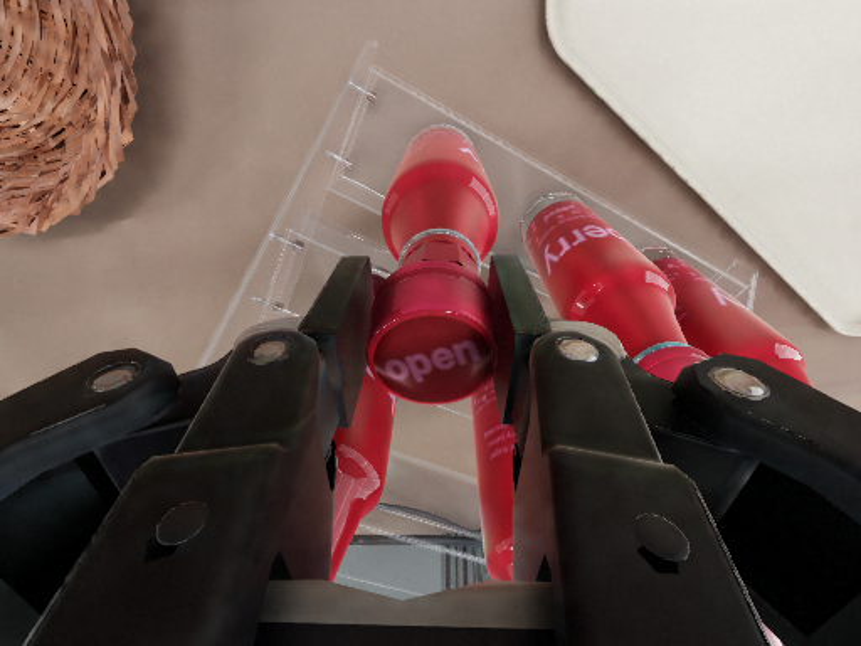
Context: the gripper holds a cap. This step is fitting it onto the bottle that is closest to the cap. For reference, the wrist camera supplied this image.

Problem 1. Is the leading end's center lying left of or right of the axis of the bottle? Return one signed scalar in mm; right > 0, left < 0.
-1
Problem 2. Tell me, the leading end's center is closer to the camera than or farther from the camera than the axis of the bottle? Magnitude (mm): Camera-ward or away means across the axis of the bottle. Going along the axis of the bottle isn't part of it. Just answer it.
Closer, 3 mm
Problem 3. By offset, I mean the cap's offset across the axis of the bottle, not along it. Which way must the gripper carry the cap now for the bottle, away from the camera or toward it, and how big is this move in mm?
Away from the camera, 3 mm.
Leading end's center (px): [433, 313]
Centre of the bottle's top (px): [438, 297]
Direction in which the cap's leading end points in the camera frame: [0.01, -0.60, 0.80]
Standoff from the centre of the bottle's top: 13 mm
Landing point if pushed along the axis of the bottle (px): [434, 288]
